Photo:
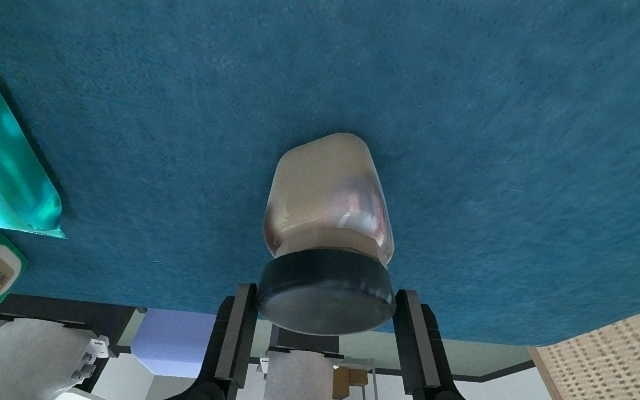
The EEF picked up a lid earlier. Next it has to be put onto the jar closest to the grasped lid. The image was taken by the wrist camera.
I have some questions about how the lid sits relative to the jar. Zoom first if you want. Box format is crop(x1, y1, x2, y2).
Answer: crop(230, 130, 500, 400)
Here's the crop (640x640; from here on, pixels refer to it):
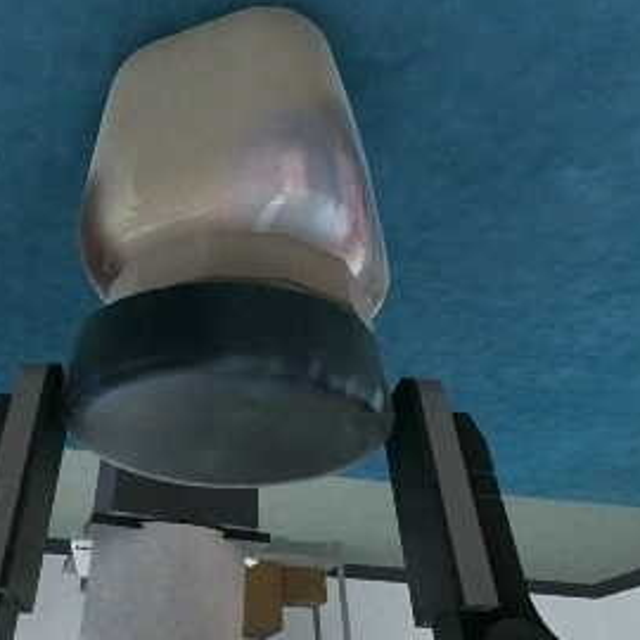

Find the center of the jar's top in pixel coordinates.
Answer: (237, 352)

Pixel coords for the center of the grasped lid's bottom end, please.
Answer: (226, 369)

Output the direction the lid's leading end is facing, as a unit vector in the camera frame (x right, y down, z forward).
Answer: [0.03, -0.72, 0.70]

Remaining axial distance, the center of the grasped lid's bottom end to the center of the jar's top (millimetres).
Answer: 7.0 mm

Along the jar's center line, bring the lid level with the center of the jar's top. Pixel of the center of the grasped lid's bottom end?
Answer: (226, 340)

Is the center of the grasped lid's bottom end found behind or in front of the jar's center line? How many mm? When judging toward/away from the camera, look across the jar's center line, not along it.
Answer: 5.3 mm in front

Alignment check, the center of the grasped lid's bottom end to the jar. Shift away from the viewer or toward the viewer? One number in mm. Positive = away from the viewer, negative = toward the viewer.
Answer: 5.3

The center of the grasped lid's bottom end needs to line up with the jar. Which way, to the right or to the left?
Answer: Right

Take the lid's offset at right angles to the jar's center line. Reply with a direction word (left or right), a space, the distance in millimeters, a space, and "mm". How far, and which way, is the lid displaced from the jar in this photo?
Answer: left 2.4 mm

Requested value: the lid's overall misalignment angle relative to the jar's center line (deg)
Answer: 1
